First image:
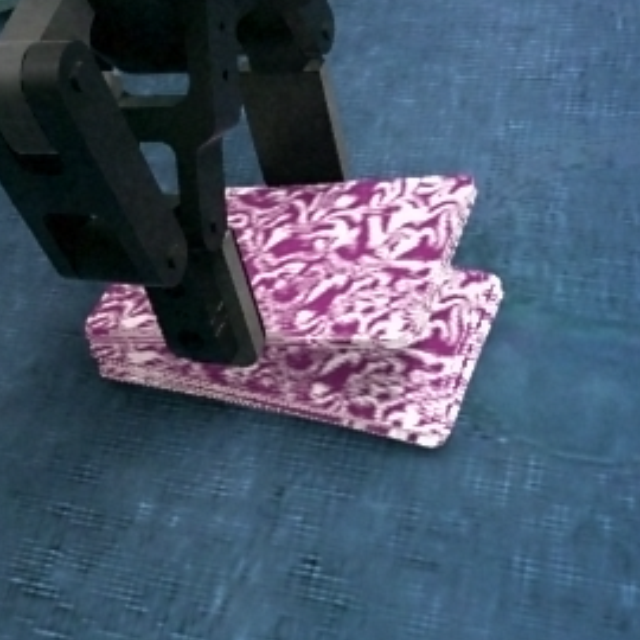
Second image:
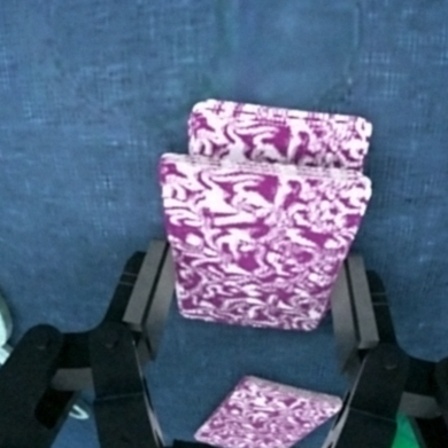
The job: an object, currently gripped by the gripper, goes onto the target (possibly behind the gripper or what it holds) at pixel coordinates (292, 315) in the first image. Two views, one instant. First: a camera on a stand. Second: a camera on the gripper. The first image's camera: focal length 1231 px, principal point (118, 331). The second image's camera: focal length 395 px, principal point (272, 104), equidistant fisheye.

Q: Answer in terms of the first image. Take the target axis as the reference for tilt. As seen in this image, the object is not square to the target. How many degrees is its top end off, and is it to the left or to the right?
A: 14 degrees, to the left

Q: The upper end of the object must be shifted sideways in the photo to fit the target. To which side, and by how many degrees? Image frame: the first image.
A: Right, 14°

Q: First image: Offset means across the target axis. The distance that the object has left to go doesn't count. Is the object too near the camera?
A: No

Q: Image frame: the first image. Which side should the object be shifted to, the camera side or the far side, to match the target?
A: The camera side, 5.5 mm.

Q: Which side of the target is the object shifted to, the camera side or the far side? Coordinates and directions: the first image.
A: The far side, 5.5 mm.

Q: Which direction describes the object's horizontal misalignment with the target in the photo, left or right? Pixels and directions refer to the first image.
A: Left

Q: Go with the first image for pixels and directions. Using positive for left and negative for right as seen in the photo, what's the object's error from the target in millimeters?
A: +2.1 mm

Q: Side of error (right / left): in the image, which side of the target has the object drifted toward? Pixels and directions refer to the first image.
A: Left

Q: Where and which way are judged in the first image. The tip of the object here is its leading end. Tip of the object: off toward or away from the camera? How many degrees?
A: Toward, 5°

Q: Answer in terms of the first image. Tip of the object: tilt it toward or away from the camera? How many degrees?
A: Away, 5°
